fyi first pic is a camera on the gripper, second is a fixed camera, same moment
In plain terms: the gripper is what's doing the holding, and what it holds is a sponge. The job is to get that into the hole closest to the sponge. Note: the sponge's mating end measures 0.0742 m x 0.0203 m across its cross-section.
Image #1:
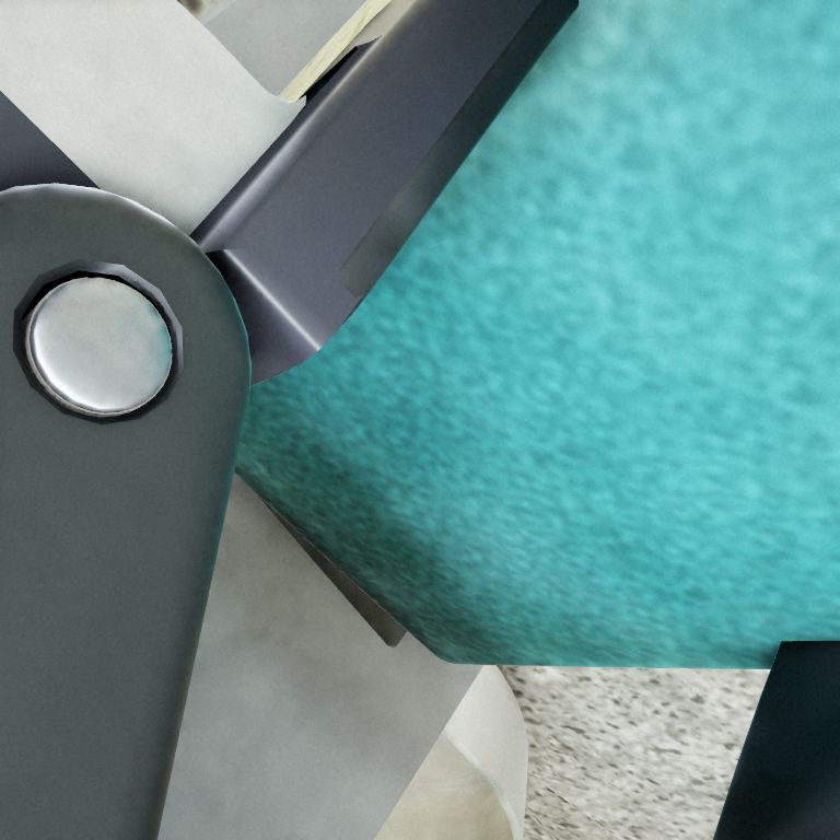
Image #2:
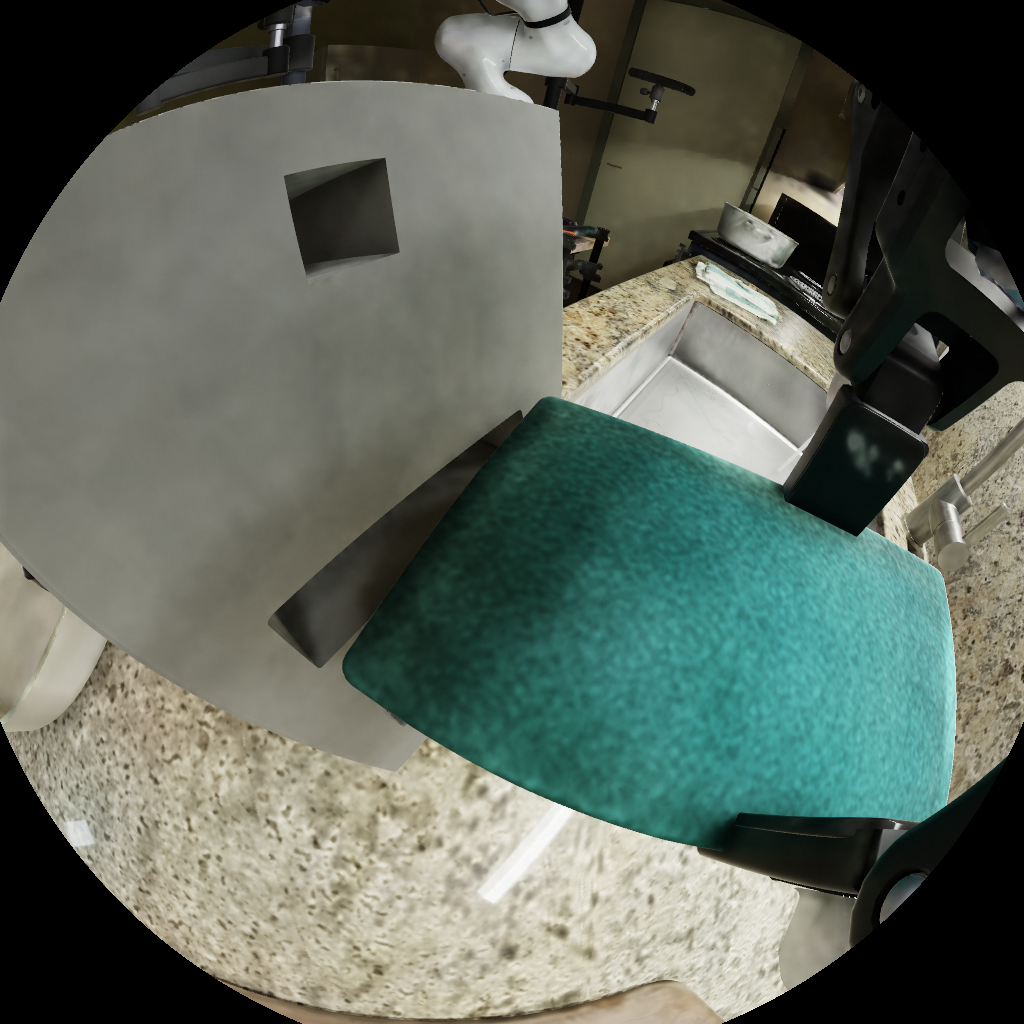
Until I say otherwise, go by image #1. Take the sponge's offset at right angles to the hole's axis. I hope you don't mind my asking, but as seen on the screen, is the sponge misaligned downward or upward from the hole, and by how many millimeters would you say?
Downward, 2 mm
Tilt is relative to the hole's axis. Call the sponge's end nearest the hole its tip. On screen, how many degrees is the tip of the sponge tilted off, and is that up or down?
11°, down
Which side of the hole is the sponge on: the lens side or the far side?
the lens side
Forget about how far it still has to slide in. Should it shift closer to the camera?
No
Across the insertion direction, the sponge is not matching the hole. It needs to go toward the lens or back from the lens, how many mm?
Back from the lens, 5 mm.
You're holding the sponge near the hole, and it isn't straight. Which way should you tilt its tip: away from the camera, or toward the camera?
toward
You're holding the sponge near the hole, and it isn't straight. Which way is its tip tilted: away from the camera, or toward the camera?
away
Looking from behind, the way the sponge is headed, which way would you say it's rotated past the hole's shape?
Counterclockwise.
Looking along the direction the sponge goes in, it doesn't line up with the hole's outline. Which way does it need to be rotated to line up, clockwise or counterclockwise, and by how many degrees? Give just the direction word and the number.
clockwise 3
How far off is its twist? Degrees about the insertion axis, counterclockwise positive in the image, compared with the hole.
+3
